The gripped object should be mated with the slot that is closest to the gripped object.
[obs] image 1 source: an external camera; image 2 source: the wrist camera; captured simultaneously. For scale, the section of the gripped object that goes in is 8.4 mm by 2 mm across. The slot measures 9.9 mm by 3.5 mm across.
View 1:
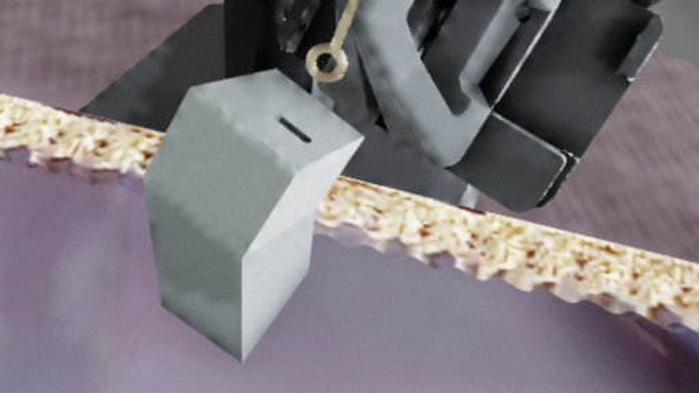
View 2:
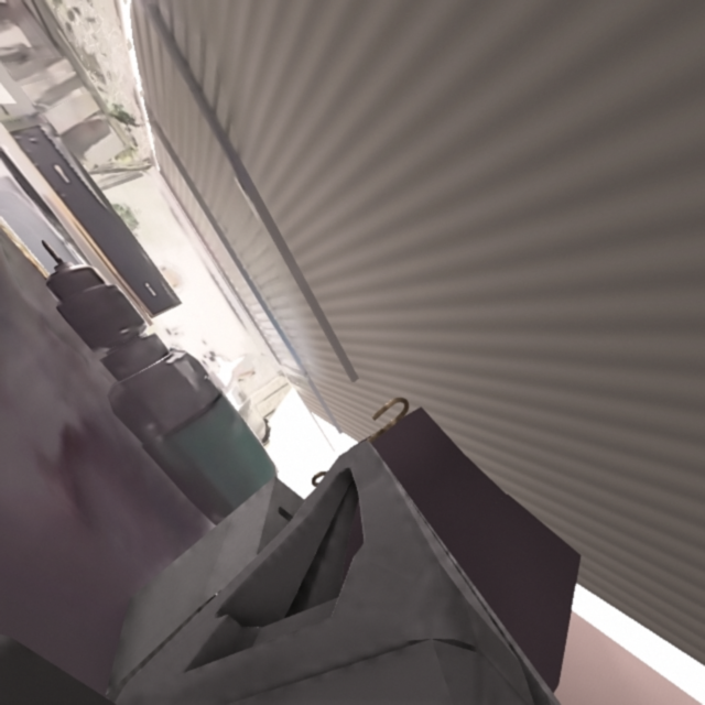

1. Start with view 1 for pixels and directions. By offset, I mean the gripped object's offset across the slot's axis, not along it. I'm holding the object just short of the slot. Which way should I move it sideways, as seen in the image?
Right.
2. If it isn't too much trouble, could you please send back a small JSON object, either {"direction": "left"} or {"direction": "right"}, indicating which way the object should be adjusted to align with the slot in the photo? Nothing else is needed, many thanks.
{"direction": "right"}
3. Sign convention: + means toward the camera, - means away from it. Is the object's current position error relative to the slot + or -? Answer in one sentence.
The error is +.
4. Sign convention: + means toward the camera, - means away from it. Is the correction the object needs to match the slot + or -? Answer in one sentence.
The correction is -.
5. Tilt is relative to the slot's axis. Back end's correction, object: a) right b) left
a
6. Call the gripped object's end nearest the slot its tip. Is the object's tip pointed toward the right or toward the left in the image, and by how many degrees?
Toward the right, 6°
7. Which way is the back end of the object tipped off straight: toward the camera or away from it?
The back end is tipped toward the camera.
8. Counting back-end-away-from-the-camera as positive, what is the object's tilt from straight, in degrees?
-5 degrees
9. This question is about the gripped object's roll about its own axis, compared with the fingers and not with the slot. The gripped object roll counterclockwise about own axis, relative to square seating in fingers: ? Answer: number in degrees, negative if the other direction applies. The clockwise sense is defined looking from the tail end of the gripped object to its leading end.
25
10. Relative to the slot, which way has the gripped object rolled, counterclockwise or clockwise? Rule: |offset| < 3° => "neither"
Counterclockwise
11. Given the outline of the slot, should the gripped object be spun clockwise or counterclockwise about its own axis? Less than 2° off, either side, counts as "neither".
Clockwise
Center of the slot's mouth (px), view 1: (292, 128)
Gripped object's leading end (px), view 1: (318, 80)
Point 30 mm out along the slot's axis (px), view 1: (365, 10)
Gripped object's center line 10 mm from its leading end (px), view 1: (338, 38)
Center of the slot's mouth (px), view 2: (287, 516)
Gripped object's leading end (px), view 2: (312, 485)
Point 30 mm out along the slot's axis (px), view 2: (344, 469)
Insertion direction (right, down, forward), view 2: [-0.75, 0.66, 0.12]
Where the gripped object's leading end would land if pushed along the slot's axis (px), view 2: (288, 506)
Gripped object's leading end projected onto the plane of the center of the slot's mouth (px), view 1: (285, 133)
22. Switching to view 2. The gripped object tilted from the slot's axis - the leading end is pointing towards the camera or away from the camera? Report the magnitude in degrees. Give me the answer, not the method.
8° towards
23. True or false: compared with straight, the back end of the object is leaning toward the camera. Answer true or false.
false
